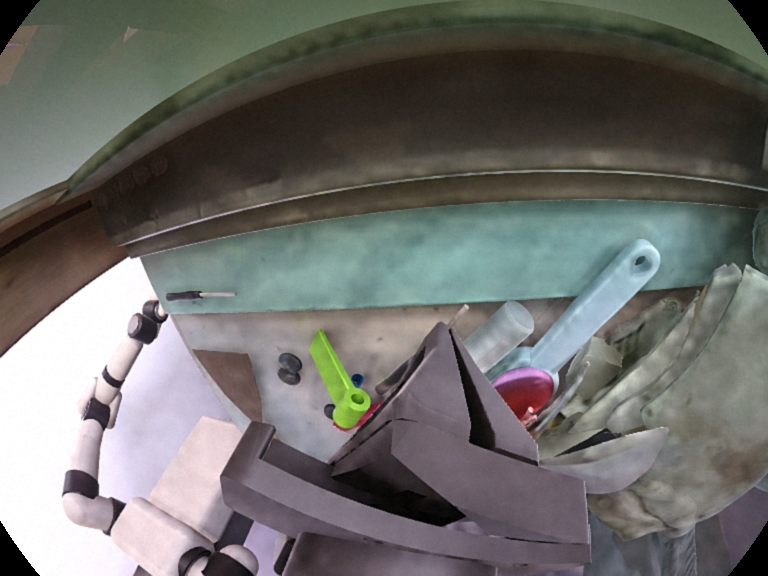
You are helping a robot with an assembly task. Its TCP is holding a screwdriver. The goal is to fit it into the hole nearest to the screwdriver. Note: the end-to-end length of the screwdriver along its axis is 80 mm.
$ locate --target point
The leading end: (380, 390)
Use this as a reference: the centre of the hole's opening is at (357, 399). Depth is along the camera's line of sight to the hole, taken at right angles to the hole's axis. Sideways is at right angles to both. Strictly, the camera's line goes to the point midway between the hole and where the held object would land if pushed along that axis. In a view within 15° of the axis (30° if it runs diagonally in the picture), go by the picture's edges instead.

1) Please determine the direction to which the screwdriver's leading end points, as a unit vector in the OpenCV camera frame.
[-0.54, 0.61, 0.58]
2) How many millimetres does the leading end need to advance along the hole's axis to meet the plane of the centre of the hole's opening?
21.2 mm
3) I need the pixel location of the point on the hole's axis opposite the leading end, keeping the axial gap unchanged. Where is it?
(370, 380)
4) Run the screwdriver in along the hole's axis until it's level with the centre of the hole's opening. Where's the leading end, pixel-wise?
(366, 407)
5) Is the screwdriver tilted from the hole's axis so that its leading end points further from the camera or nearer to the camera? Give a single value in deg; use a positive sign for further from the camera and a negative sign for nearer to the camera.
4
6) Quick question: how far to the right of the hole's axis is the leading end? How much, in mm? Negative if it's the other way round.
8.1
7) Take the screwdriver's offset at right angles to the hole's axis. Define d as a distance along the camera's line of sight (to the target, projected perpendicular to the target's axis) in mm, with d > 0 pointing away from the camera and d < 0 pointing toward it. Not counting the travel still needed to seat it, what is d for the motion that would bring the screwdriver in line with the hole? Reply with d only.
1.6
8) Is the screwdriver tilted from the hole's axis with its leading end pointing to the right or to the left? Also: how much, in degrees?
11° left
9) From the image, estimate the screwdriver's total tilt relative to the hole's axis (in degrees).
12
